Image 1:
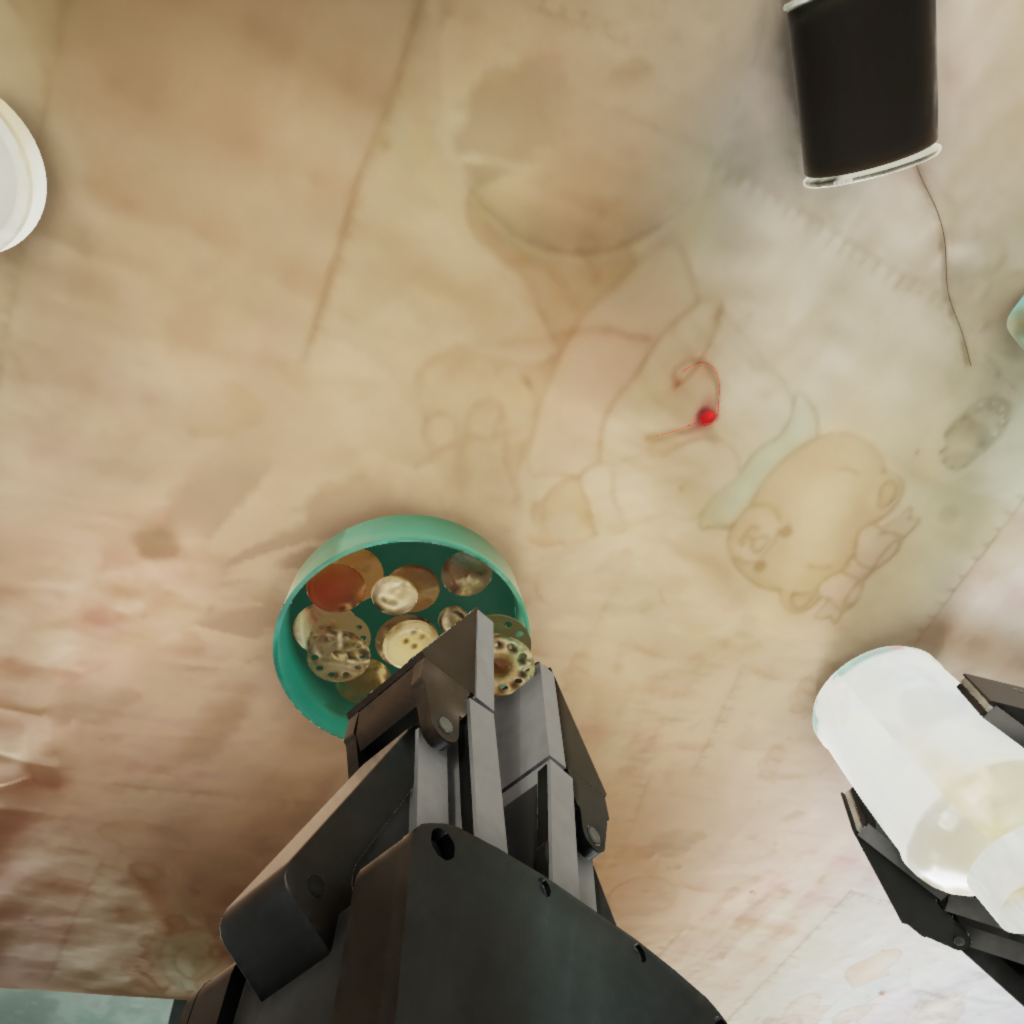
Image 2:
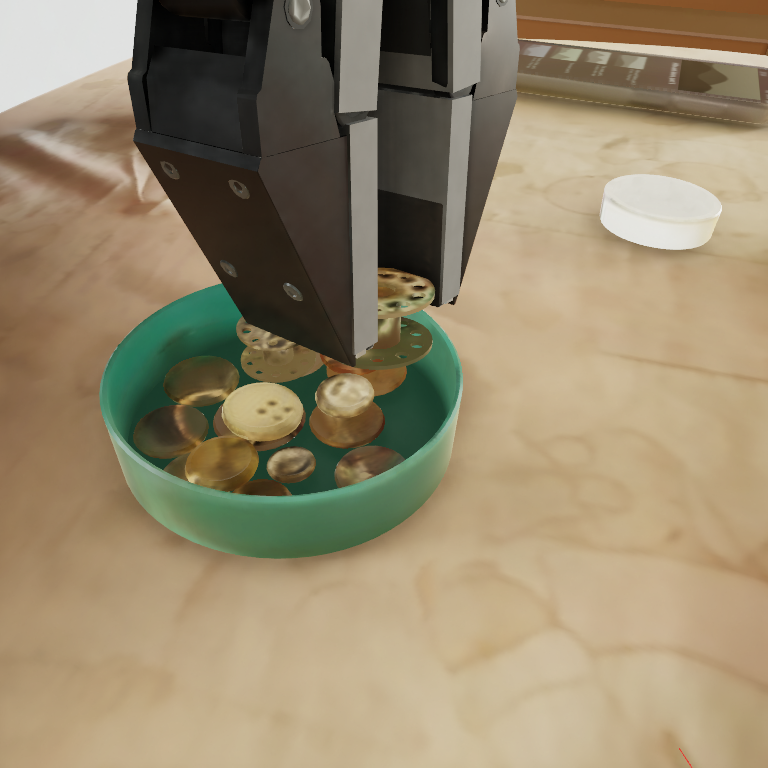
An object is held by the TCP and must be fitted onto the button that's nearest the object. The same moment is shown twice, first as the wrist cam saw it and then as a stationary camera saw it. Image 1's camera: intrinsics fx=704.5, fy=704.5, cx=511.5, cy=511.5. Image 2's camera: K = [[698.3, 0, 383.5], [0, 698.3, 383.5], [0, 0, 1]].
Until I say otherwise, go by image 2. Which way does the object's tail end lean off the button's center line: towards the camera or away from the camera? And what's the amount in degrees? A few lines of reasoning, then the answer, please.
Leading end at (378,342)
10 mm back along its center line: (378,294)
If it were straight, that would be at (379,297)
The difference has a component of 3.8 px away from the camera
At about 2.96 px/mm, that's 3.8 / 2.96 = 1.3 mm
Its tail end leans asin(1.3 / 10) = 7° that way, so its leading end points towards the camera
=> 7° away
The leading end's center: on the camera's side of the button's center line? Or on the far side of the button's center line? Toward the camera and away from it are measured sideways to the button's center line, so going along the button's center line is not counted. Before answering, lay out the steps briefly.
Image 2: leading end at (378,342), button at (373,470)
Image 1: leading end at (496,643), button at (467,575)
Let g be the gap along the axis, d the offset away from image 2's camera, and s the offset to the right in image 2
s ≈ 0.4 mm
In image 2 it looks 24.1 mm out along the axis: 0.69 g + 0.72 d = 24.1
In image 1 it looks 4.6 mm across the axis (right is positive): -0.96 d + 0.28 s = 4.6
Solving: g = 39.8 mm, d = -4.7 mm
=> Camera's side
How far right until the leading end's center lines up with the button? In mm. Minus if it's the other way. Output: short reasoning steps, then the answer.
Leading end at (378,342), button at (373,470)
Gap along the axis ≈ 39.9 mm
Pushed straight on, it lands at (374,485)
Its miss has a component of 1.8 px right
Scale that way ≈ 4.38 px/mm
Offset = 1.8 / 4.38 = 0.4 mm
=> -0.4
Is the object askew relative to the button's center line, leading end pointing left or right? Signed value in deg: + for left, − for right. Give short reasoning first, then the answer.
Leading end at (378,342)
10 mm back along its center line: (378,294)
If it were straight, that would be at (379,297)
The difference has a component of 1.2 px left
At about 5.52 px/mm, that's 1.2 / 5.52 = 0.2 mm
Its tail end leans asin(0.2 / 10) = 1° that way, so its leading end points right
=> -1
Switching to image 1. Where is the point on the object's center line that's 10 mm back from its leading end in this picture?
(497,664)
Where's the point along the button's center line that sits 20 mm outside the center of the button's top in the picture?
(473,606)
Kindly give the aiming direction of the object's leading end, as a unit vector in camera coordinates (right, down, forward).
[-0.03, -0.44, 0.90]
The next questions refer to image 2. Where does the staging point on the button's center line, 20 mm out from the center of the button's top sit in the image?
(374,405)
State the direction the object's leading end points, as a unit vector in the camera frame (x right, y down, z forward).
[0.00, 0.85, 0.53]
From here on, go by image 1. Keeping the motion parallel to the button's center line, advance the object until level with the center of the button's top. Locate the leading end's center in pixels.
(480,574)
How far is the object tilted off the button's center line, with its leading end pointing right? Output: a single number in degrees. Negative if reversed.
7
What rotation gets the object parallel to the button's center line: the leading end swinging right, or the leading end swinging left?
Left
